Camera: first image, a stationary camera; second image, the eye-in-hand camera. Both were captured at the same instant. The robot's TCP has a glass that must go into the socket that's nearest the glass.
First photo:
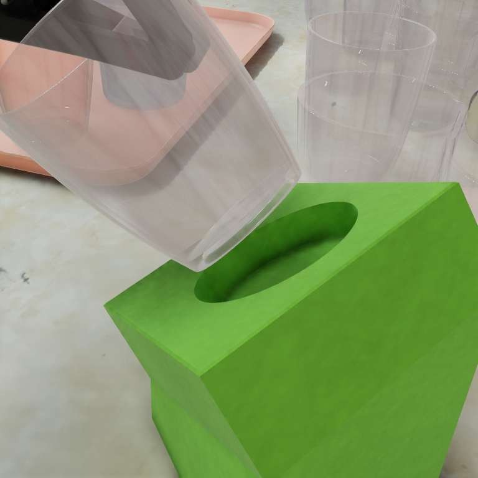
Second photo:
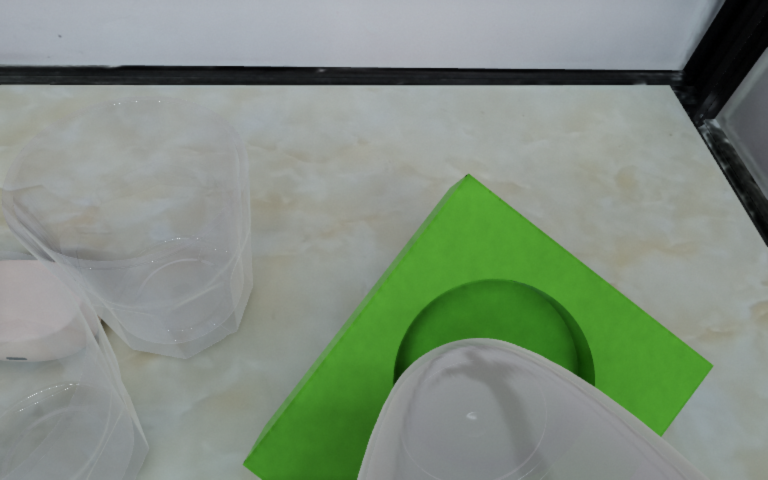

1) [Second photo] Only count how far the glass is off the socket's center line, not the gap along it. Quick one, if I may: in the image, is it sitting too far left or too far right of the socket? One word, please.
left
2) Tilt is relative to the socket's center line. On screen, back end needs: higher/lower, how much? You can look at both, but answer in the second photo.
Higher, 16°
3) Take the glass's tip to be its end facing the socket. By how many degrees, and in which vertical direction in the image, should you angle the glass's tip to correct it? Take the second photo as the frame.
16° down
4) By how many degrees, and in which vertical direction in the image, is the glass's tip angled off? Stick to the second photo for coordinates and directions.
16° up
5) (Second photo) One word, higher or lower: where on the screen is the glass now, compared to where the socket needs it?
lower
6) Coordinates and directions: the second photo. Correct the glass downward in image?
No
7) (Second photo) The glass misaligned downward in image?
Yes
